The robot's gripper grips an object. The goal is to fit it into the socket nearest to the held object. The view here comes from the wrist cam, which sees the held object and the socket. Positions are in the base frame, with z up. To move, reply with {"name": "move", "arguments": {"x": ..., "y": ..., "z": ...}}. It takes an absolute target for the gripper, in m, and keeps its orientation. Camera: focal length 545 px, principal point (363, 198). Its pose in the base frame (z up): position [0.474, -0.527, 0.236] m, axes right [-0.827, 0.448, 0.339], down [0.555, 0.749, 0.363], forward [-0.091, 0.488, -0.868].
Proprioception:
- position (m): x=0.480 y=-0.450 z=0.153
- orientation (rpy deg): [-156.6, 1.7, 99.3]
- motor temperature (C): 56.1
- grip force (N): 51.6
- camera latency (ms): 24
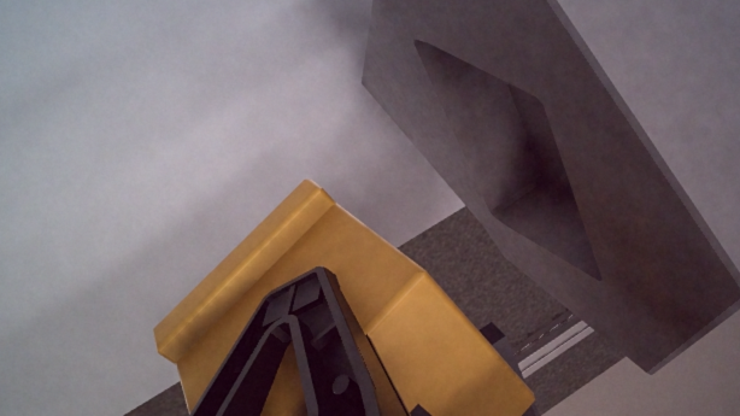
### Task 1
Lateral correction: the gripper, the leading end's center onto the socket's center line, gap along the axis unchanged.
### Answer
{"name": "move", "arguments": {"x": 0.480, "y": -0.459, "z": 0.145}}

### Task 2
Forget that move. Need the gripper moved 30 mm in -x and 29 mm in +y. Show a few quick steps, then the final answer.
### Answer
Now at x=0.480 y=-0.450 z=0.153
Move by x=-0.030 y=0.029 z=0.000
x: 0.480 - 0.030 = 0.450
y: -0.450 + 0.029 = -0.421
z: 0.153 + 0.000 = 0.153
Final answer: {"name": "move", "arguments": {"x": 0.450, "y": -0.421, "z": 0.153}}
